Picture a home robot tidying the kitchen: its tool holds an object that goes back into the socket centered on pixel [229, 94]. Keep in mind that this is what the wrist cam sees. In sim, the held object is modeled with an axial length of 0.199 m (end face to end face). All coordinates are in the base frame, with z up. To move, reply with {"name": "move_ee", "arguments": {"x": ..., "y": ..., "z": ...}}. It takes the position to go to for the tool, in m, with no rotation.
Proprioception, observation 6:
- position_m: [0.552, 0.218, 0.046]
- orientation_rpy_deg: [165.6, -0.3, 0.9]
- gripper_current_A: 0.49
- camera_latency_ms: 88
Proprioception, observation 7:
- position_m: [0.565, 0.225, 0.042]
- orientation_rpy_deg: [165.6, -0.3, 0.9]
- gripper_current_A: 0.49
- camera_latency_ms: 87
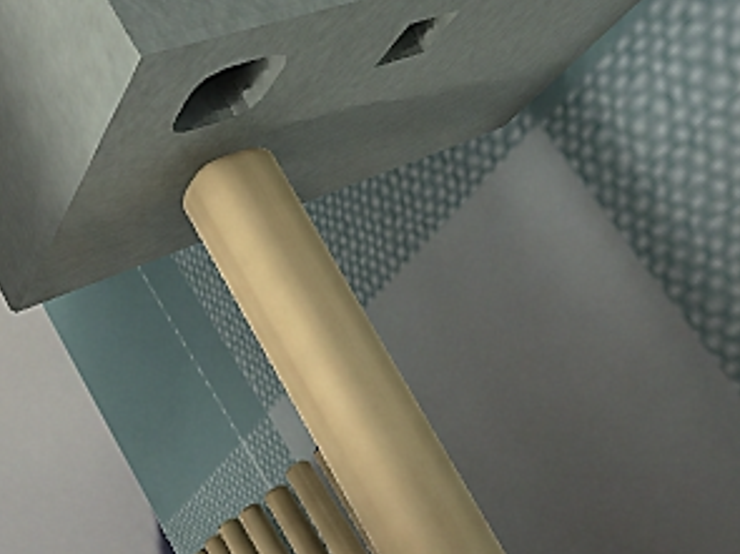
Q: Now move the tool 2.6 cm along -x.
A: {"name": "move_ee", "arguments": {"x": 0.539, "y": 0.225, "z": 0.042}}
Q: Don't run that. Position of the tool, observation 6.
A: [0.552, 0.218, 0.046]
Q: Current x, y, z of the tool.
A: [0.565, 0.225, 0.042]
